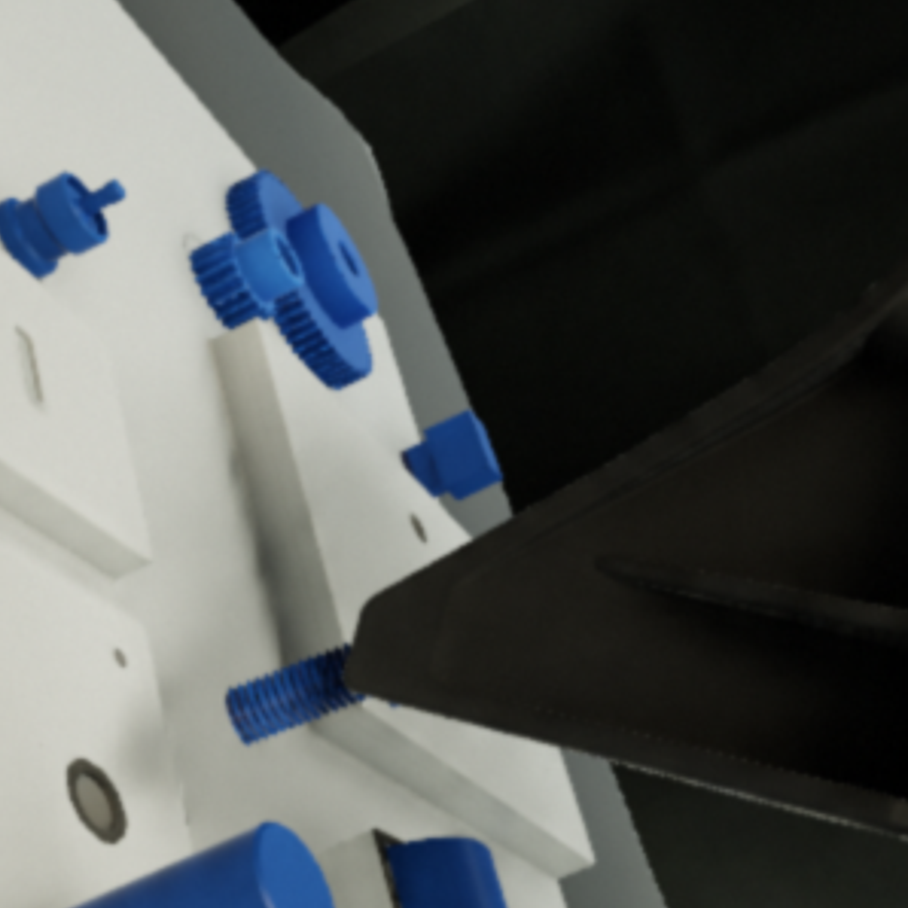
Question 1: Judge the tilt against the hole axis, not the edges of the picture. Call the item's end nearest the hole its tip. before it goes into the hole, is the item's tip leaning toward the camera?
yes
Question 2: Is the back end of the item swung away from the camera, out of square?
Yes
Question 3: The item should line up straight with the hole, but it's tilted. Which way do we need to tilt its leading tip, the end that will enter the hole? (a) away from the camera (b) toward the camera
a
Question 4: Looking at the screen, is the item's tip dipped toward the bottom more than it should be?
No
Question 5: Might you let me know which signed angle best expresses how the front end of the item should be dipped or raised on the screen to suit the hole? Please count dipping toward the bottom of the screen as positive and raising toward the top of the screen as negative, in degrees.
+3°
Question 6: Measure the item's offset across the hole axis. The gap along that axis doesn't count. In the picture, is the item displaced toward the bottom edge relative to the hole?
No
